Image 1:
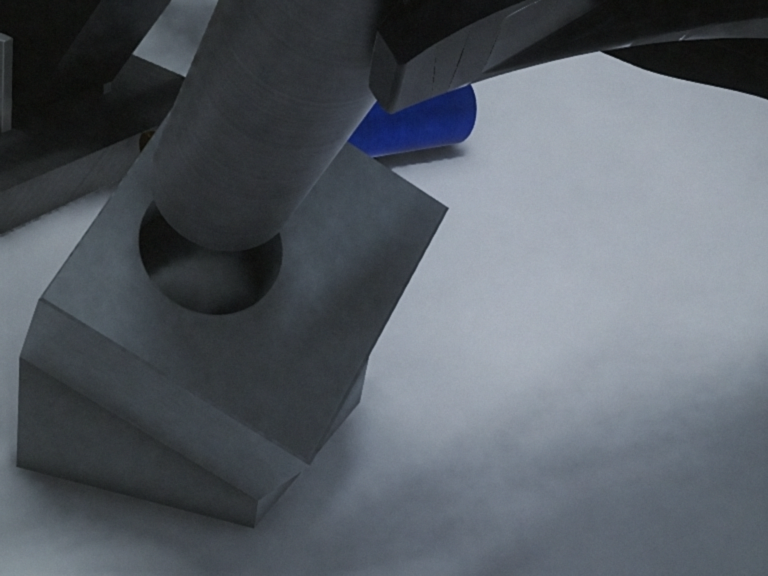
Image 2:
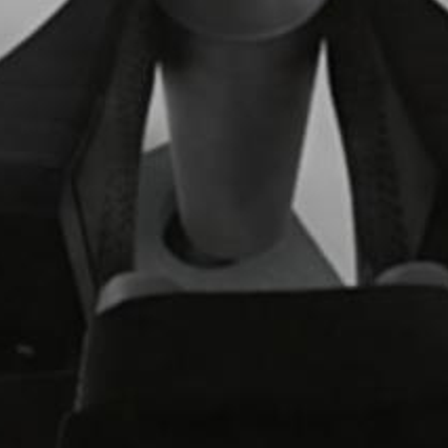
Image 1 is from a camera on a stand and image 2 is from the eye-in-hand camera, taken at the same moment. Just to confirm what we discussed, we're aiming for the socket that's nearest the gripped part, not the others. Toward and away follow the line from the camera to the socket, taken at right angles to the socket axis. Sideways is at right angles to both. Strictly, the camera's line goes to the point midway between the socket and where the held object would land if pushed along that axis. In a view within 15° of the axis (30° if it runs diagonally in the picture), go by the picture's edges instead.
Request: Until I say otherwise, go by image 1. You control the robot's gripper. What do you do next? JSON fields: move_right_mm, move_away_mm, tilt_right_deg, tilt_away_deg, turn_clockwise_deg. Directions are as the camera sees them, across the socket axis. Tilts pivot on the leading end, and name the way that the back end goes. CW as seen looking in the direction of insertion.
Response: {"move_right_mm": 4.4, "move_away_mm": -5.6, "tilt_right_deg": 0, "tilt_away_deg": 1, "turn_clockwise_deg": 0}
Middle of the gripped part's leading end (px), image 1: (222, 184)
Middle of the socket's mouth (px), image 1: (211, 245)
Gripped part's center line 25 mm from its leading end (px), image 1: (254, 128)
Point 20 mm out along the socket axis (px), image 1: (236, 207)
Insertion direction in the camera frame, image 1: [-0.34, 0.32, 0.89]
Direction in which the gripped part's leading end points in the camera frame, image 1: [-0.33, 0.31, 0.89]
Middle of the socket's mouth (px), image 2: (210, 220)
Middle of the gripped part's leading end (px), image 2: (235, 211)
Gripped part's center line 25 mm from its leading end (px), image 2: (236, 171)
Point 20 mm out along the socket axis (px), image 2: (208, 193)
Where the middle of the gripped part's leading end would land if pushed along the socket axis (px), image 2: (234, 228)
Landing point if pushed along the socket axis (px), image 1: (206, 211)
